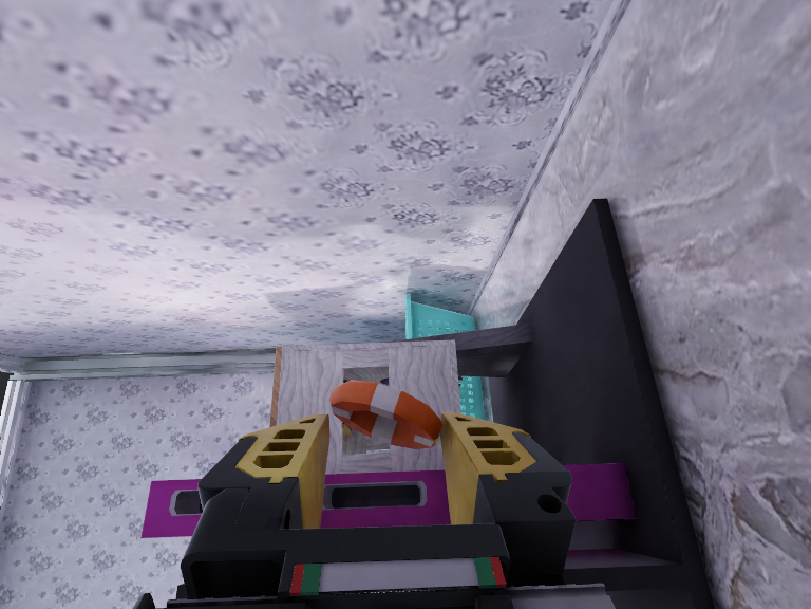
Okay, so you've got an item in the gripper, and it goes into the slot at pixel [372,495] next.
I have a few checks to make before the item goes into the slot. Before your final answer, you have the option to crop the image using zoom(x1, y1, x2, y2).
zoom(290, 320, 510, 540)
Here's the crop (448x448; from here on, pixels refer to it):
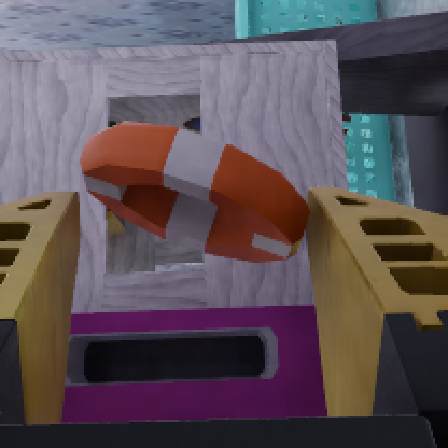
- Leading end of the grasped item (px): [191, 228]
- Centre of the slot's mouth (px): [166, 356]
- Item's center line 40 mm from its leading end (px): [194, 166]
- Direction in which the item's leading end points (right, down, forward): [-0.05, 0.53, 0.85]
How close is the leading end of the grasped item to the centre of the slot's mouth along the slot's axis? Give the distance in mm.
Can't tell exactly when looking along the axis: probably 12 to 36 mm. A side view would help.
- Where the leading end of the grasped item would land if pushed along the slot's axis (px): [196, 243]
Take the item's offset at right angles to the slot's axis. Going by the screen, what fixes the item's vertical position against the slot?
Bring it lower
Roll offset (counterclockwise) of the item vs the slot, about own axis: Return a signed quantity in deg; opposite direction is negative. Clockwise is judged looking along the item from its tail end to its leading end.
-20.3
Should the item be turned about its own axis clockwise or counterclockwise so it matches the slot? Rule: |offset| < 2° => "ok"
Counterclockwise
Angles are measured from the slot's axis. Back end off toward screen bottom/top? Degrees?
Toward screen top, 7.4°
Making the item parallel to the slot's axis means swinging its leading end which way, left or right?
Right
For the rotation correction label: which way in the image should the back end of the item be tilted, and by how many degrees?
Left, 3.3°
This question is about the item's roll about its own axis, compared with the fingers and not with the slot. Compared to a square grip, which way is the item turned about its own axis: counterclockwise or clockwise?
Clockwise
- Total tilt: 8.1°
